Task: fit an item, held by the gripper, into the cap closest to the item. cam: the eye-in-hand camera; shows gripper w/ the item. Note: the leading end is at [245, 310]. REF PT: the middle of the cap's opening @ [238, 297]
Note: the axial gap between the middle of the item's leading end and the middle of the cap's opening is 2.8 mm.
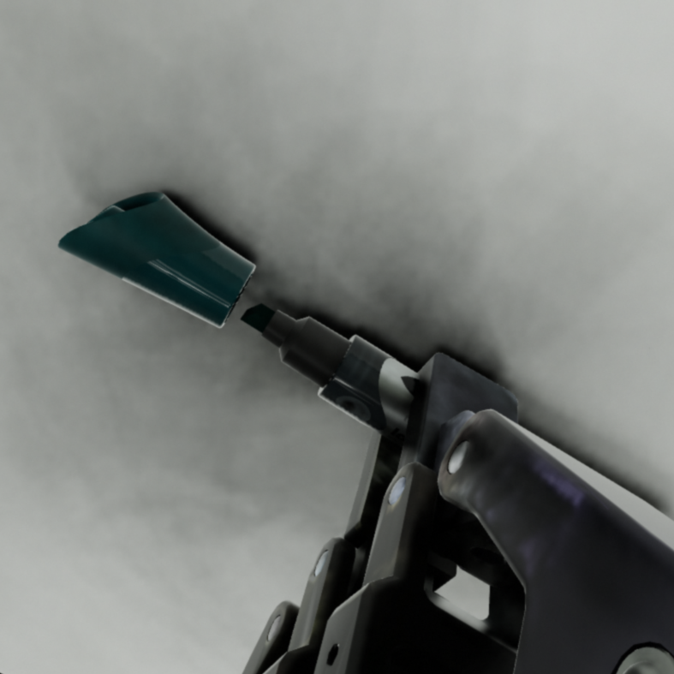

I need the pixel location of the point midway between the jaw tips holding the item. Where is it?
[441, 407]
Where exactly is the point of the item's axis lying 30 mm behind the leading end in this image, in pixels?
[356, 379]
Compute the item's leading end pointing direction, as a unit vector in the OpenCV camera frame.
[-0.85, -0.53, 0.01]
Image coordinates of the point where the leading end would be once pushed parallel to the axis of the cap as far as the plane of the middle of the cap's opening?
[234, 304]
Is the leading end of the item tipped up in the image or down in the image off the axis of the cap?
Up
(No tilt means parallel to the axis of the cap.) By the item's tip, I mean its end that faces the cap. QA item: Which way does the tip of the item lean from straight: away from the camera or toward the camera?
The tip leans 3° away from the camera.
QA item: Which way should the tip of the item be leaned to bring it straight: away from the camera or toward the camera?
The tip should be leaned 3° toward the camera.
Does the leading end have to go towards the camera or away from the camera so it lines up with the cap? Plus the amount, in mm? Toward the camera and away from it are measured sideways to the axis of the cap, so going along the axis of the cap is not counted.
Unclear from this view: somewhere between 19.0 mm towards and 8.0 mm away. I'd look again from closer, or from another side.
